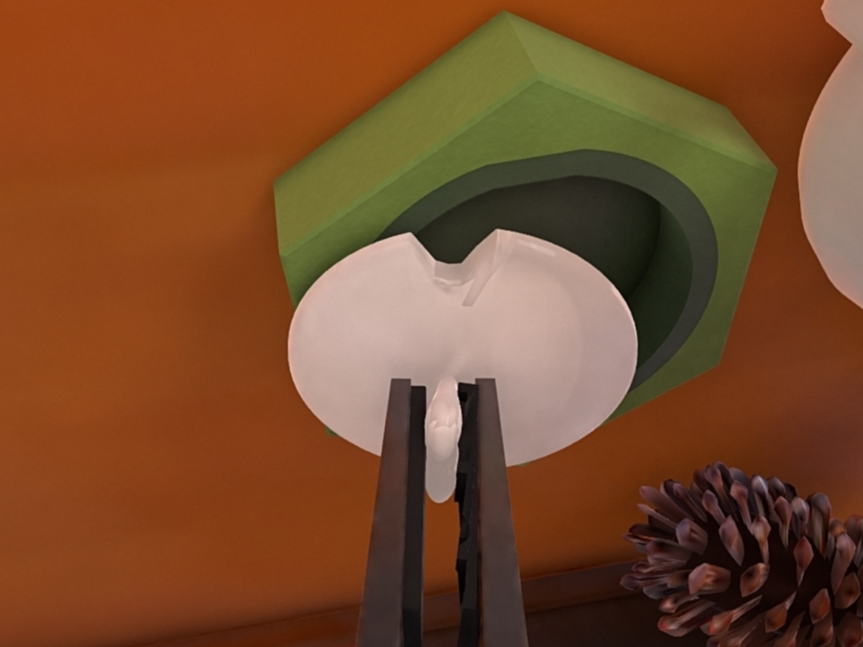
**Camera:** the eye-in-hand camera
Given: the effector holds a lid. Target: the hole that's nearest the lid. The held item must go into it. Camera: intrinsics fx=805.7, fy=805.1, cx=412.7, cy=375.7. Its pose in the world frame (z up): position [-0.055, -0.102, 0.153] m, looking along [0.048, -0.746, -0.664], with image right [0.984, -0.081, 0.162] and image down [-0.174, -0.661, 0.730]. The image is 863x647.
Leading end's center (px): (460, 360)
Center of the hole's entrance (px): (529, 318)
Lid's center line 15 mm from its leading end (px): (460, 413)
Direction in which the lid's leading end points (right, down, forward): [0.04, -0.75, 0.66]
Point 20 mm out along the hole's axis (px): (553, 382)
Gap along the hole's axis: 9 mm
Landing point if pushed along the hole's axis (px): (452, 331)
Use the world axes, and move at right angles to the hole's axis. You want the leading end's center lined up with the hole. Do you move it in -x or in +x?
+x
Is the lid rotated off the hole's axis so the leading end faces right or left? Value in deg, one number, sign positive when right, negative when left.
11.4
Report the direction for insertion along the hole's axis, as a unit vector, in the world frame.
[0.00, 0.00, -1.00]
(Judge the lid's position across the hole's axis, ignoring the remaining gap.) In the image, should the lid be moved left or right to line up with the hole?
Right
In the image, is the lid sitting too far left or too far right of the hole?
Left
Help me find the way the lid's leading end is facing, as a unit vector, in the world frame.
[0.20, 0.00, -0.98]
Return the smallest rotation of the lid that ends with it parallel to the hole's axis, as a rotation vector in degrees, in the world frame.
[0, 12, 0]
